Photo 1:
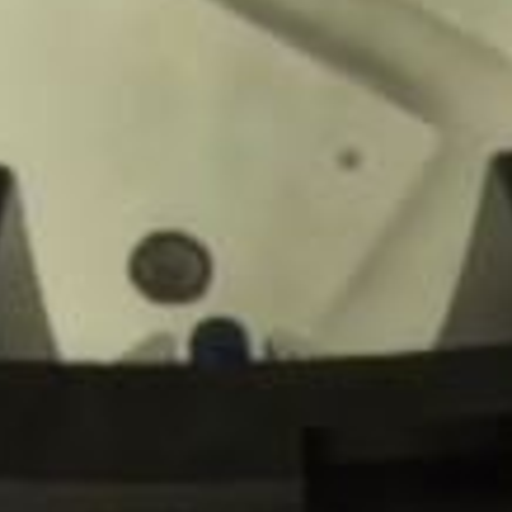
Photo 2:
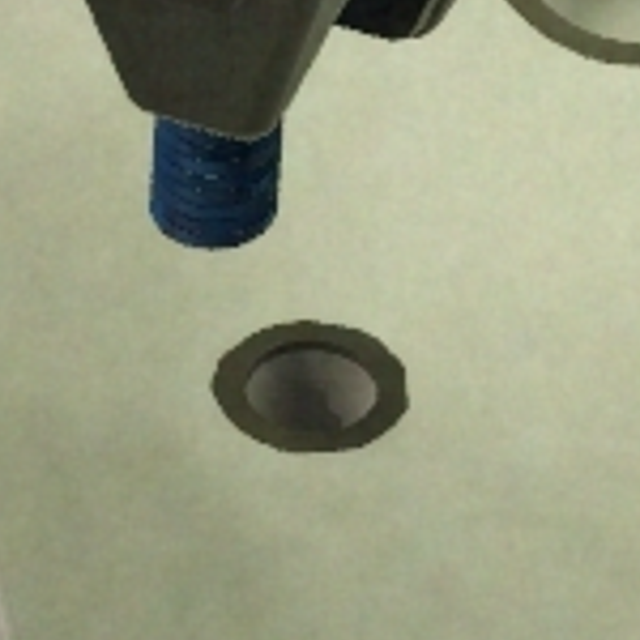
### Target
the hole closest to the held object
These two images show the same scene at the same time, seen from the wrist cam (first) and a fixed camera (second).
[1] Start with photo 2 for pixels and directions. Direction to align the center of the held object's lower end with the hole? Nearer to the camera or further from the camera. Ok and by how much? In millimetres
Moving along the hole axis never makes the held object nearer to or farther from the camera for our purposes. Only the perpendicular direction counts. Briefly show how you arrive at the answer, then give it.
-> Photo 2: leading end at [213, 210], hole at [311, 386]
Photo 1: leading end at [218, 340], hole at [170, 268]
Let g be the gap along the axis, d the offset away from photo 2's camera, and s the offset to the right in photo 2
s ≈ -6.8 mm
In photo 2 it looks 11.1 mm out along the axis: 0.72 g + 0.7 d + 0.01 s = 11.1
In photo 1 it looks 6.4 mm across the axis (right is positive): -0.7 d - 0.71 s = 6.4
Solving: g = 17.7 mm, d = -2.2 mm
Final answer: further, 2.2 mm
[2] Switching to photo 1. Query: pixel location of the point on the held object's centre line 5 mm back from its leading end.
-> [219, 356]
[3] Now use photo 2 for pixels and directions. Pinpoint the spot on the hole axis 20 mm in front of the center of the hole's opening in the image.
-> [319, 164]
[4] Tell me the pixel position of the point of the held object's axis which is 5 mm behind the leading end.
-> [216, 154]
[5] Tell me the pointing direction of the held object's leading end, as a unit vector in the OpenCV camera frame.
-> [-0.05, 0.72, 0.69]
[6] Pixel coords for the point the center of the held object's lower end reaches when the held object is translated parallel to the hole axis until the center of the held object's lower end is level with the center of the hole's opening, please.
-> [208, 406]
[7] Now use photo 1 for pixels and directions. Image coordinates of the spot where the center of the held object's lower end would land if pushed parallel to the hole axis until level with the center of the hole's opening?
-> [213, 286]
